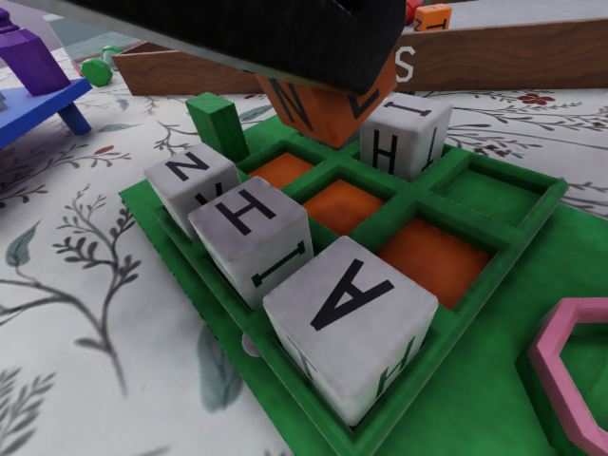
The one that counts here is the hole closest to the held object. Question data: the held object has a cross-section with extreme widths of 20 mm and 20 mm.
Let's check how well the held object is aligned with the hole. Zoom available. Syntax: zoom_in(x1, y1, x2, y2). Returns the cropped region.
zoom_in(210, 0, 490, 280)
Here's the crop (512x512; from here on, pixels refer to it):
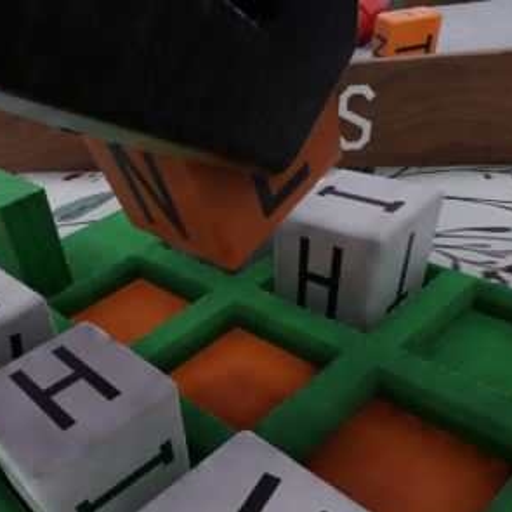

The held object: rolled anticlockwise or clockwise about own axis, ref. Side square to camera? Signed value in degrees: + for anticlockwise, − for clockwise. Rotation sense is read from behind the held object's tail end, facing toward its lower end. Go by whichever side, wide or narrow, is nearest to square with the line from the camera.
35

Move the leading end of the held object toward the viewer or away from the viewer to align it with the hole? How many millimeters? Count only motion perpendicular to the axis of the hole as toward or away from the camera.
0.1 mm toward

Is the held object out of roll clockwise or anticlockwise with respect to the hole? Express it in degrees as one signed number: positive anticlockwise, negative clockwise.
-2

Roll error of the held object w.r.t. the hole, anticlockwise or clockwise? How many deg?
2° clockwise

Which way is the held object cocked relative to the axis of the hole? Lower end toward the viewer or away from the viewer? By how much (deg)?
13° away

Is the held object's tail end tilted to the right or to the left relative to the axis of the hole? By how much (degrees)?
14° left
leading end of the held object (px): (231, 196)
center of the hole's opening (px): (238, 358)
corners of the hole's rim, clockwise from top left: (138, 364), (235, 300), (343, 351), (242, 433)
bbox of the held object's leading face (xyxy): [131, 131, 348, 278]
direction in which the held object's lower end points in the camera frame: [0.38, 0.47, 0.80]
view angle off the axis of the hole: 50°

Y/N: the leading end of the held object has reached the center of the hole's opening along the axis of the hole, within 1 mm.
no
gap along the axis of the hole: 26.3 mm
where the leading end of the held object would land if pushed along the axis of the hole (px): (239, 357)
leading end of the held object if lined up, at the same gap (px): (230, 197)
